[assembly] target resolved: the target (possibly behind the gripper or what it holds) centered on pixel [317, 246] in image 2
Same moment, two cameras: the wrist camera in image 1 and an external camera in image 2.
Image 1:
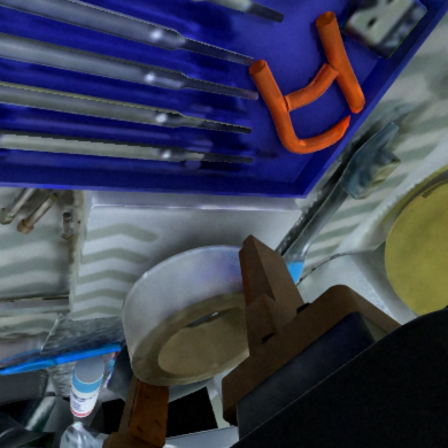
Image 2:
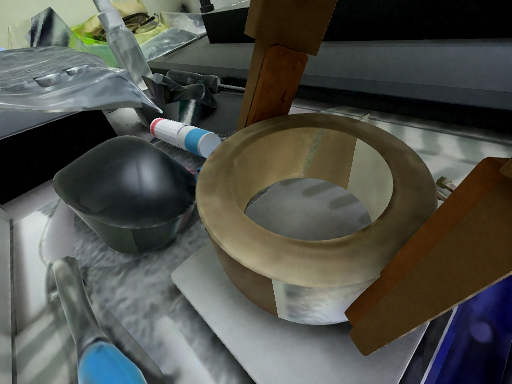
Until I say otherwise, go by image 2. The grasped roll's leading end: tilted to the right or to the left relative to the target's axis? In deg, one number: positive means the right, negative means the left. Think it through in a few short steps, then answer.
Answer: Leading end at (304, 222)
10 mm back along its center line: (305, 198)
If it were straight, that would be at (300, 197)
The difference has a component of 4.3 px to the right
At about 3.93 px/mm, that's 4.3 / 3.93 = 1.1 mm
Its rear end leans asin(1.1 / 10) = 6° that way, so its leading end points to the left
Final answer: -6

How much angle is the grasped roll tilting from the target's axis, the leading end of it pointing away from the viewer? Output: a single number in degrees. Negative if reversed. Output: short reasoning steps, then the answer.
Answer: If it were straight, the grasped roll would be seen about 41° from end-on
It's seen about 37° from end-on
Its rear end leans 41 - 37 = 4° toward the viewer, so its leading end points away from the viewer
Final answer: 4

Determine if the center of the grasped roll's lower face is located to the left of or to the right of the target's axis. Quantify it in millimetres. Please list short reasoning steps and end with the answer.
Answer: Leading end at (304, 222), target at (317, 246)
Gap along the axis ≈ 11.5 mm
Pushed straight on, it lands at (308, 246)
Its miss has a component of 8.6 px to the left
Scale that way ≈ 3.26 px/mm
Offset = 8.6 / 3.26 = 2.6 mm
Final answer: left, 2.6 mm
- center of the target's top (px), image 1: (184, 268)
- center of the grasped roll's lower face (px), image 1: (194, 297)
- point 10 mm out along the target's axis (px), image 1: (191, 291)
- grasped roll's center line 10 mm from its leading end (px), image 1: (203, 320)
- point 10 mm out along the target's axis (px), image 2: (314, 225)
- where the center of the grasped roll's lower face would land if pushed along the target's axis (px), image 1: (186, 271)

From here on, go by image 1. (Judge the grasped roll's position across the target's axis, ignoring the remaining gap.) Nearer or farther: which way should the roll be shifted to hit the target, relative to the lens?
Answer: Nearer

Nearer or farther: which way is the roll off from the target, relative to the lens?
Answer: Farther

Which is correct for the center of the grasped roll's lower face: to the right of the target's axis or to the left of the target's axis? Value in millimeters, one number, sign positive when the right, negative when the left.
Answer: 0.4
